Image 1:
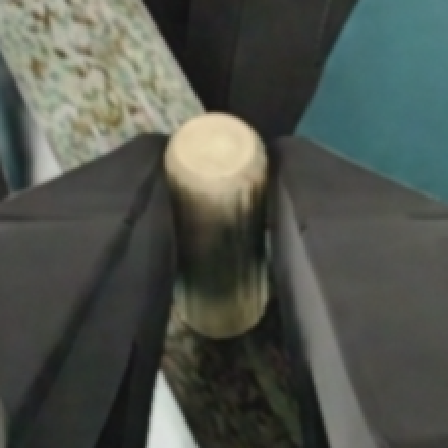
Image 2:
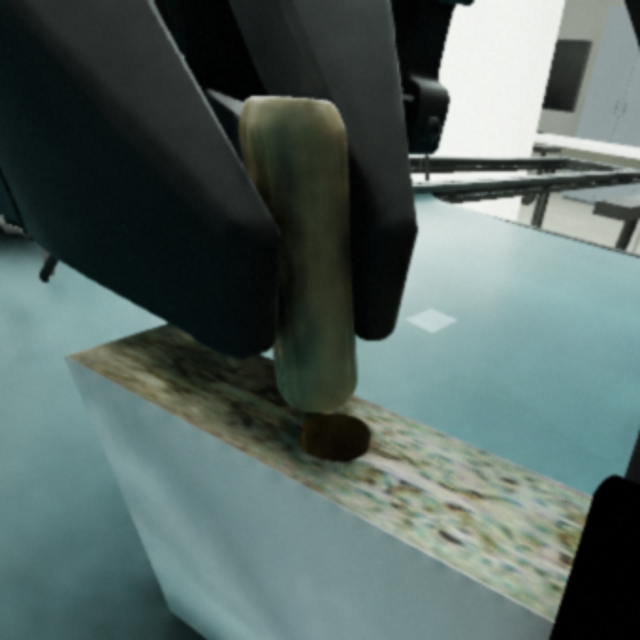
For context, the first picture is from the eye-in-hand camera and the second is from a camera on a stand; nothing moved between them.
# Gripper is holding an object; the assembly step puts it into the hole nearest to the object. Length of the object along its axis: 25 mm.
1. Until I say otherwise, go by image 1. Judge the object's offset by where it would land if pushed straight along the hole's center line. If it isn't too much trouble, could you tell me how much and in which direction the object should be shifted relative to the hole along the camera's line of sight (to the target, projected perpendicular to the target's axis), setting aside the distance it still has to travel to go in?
3 mm away from the camera
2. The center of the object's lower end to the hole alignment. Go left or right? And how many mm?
0 mm
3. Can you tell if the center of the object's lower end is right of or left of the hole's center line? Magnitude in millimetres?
0 mm
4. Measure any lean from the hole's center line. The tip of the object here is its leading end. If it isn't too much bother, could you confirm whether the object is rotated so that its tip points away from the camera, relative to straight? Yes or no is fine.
Yes
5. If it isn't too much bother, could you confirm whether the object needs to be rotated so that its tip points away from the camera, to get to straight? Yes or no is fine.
No
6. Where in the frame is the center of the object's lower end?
(220, 309)
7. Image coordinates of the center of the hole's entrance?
(219, 300)
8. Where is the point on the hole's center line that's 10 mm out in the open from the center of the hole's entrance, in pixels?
(216, 229)
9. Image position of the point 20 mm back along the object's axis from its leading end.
(216, 177)
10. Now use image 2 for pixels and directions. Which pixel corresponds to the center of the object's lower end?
(320, 400)
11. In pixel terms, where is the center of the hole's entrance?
(335, 436)
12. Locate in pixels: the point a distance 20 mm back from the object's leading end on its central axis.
(298, 174)
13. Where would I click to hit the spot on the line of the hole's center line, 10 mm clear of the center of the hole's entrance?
(335, 347)
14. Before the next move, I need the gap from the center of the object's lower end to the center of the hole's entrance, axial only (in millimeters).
3 mm
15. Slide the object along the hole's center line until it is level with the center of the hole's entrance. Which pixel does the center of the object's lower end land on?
(320, 421)
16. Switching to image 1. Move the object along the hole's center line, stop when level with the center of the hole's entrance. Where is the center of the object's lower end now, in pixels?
(221, 328)
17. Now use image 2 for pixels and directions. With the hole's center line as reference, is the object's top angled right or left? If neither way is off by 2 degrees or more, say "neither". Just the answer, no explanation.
left
